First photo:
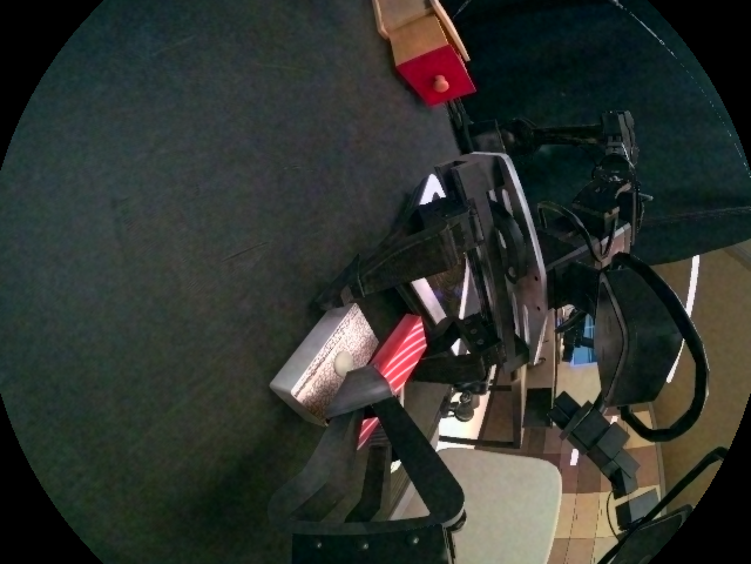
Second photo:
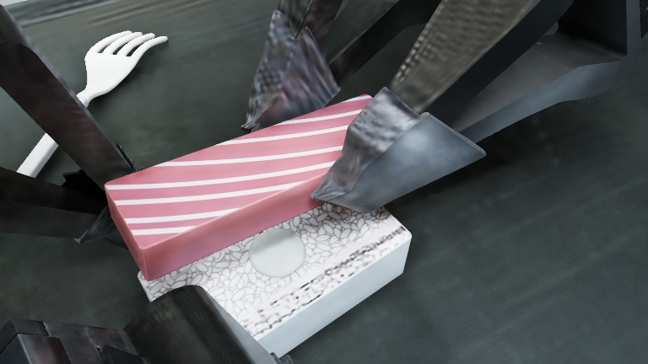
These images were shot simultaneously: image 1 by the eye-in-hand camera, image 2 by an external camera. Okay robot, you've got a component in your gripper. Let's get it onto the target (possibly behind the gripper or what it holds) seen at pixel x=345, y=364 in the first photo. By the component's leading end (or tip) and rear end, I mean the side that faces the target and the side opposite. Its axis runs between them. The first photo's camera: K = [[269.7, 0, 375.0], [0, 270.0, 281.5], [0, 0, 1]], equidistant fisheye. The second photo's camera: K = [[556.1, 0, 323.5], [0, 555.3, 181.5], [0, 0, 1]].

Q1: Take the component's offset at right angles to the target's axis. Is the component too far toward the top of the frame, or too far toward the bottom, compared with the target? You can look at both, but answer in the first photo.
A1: Too far toward the bottom
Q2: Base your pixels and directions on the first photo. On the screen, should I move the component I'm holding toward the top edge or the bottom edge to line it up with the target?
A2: top
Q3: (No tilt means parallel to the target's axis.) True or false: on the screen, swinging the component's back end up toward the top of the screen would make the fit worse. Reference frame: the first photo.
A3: False
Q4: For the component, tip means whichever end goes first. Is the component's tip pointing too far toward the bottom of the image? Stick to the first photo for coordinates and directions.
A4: No
